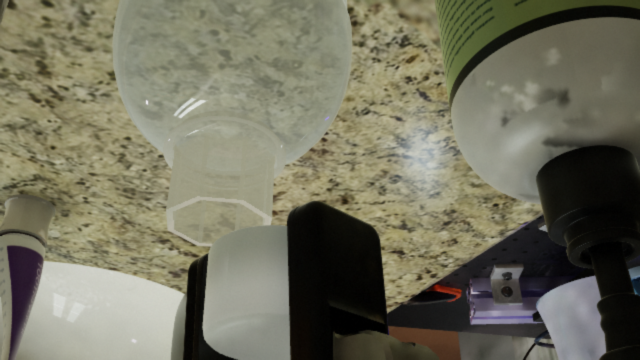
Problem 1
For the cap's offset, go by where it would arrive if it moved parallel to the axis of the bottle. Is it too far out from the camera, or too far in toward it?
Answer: Too far out from the camera, 1.4 mm.

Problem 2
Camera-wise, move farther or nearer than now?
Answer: Nearer

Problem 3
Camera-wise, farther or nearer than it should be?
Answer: Farther

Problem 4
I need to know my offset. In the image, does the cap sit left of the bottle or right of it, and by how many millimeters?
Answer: Right of it, 13.0 mm
